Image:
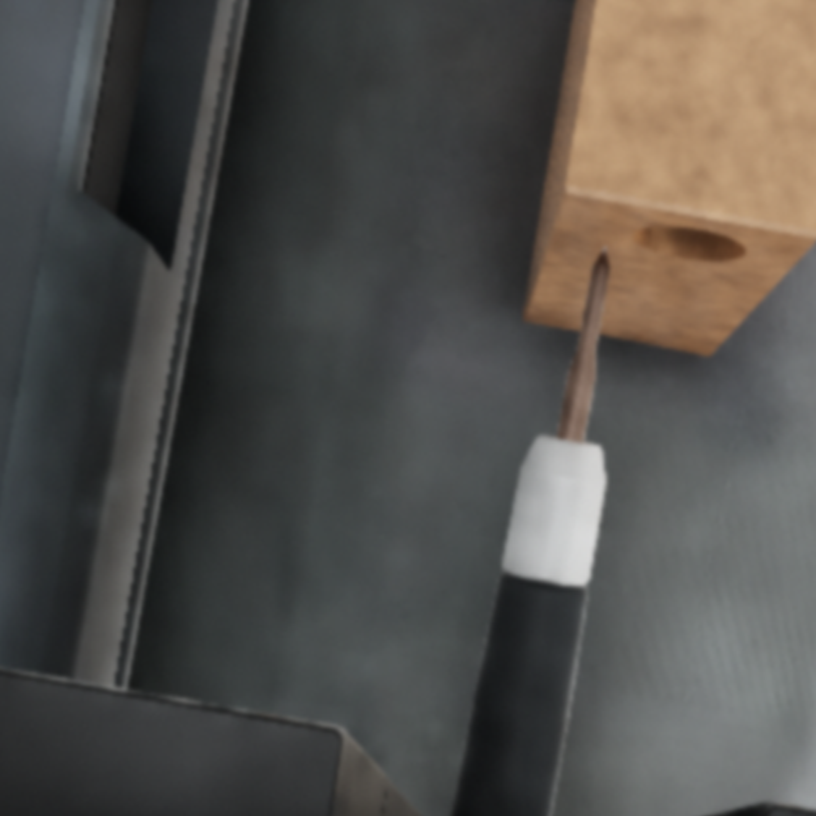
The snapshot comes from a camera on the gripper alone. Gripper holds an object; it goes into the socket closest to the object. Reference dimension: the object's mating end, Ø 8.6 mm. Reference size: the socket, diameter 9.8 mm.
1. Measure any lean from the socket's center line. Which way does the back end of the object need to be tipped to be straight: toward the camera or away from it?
The back end needs to be tipped toward the camera.
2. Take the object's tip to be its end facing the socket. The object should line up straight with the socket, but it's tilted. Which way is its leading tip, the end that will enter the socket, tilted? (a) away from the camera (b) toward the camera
b
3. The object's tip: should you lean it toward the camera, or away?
away
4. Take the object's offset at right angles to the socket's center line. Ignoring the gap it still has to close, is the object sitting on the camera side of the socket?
No
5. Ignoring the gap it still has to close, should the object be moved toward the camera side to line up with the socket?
Yes
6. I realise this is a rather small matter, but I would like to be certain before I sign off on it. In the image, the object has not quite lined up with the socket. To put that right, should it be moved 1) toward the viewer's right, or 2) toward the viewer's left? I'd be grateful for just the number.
1
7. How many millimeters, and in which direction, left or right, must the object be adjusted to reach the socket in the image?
7.1 mm, right
